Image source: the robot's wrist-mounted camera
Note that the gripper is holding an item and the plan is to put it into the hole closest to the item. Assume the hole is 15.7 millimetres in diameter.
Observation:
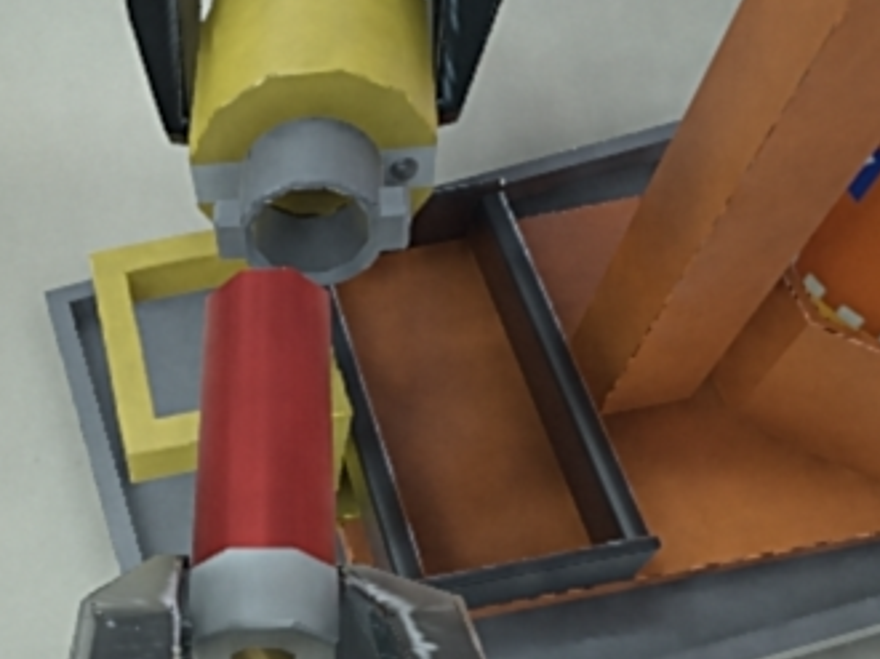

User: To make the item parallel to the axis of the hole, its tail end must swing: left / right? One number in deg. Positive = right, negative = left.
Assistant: -1.1
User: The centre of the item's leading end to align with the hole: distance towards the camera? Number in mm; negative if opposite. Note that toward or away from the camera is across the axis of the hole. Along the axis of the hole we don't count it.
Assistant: -10.4
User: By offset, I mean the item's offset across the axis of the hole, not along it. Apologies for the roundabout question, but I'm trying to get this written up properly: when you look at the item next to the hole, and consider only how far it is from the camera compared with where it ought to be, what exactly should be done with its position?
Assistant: Move it farther from the camera
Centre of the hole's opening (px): [310, 237]
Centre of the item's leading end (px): [267, 307]
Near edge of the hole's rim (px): [312, 189]
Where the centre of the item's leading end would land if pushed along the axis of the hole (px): [272, 178]
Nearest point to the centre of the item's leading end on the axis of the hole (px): [309, 363]
